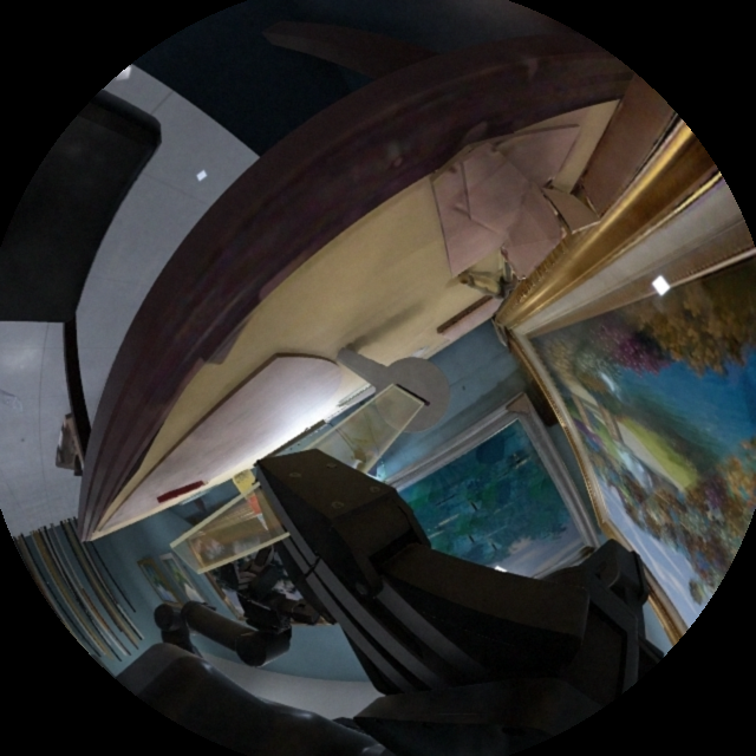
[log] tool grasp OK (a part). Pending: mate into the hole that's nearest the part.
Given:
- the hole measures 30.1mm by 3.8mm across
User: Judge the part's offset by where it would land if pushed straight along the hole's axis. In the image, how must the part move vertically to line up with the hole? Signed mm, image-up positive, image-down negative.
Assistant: -2 mm
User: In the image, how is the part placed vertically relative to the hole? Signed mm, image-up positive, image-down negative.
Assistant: +2 mm
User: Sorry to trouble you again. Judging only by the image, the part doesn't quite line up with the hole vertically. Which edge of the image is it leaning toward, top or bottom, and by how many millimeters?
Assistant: Top, 2 mm
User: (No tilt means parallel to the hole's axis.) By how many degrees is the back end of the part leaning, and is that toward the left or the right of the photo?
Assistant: 13°, toward the left.
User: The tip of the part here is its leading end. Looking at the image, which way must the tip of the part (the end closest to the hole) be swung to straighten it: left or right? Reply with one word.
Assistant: left
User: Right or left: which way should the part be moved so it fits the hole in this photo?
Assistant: right
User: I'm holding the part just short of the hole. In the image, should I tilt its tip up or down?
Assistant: Down
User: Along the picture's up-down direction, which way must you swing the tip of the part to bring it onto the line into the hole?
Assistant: Downward
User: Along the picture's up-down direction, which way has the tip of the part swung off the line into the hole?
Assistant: Upward
